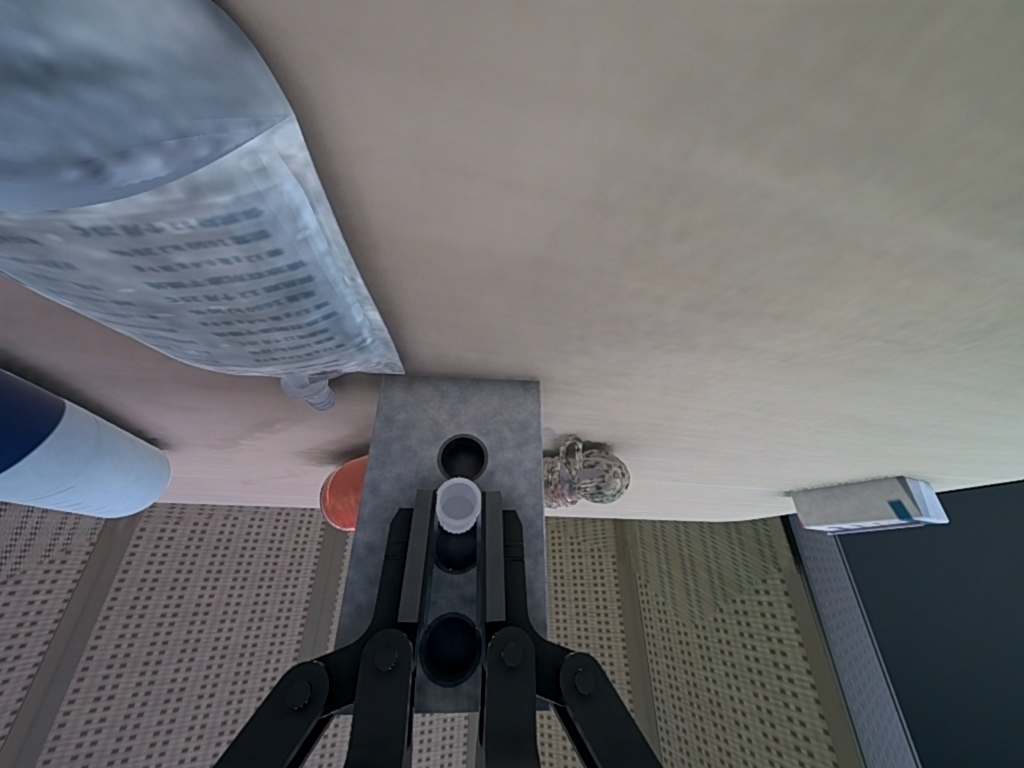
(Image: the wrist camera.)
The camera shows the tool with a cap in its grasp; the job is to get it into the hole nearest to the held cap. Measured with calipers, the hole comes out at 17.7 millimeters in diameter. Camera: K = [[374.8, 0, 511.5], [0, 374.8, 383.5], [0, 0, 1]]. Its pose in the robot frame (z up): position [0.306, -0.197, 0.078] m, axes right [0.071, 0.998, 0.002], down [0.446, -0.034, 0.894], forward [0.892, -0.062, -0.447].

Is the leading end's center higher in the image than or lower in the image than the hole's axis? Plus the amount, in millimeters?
higher, 9 mm
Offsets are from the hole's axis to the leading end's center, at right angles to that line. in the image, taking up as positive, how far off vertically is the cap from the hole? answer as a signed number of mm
+9 mm
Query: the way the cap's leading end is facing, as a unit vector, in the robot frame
[0.97, -0.20, 0.10]
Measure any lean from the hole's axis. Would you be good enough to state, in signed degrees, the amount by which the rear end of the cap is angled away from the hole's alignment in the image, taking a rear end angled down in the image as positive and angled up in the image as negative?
-6°
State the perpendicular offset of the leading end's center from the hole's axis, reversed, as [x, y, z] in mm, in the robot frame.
[0.0, 0.0, 9.2]
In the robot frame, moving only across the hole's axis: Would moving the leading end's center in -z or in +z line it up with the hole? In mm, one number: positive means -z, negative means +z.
-9
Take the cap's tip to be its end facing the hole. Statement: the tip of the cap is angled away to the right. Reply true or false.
false
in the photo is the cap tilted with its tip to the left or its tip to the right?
left
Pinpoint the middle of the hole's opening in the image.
[457, 543]
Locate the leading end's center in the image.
[457, 513]
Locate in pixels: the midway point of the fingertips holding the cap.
[457, 520]
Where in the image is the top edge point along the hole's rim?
[459, 517]
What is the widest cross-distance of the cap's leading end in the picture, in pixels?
41 px
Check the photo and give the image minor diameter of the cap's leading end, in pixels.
39 px
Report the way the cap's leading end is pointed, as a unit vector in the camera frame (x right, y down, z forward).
[-0.14, 0.53, 0.84]
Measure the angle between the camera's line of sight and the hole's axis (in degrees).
5 degrees
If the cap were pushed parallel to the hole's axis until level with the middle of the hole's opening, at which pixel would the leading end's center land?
[459, 517]
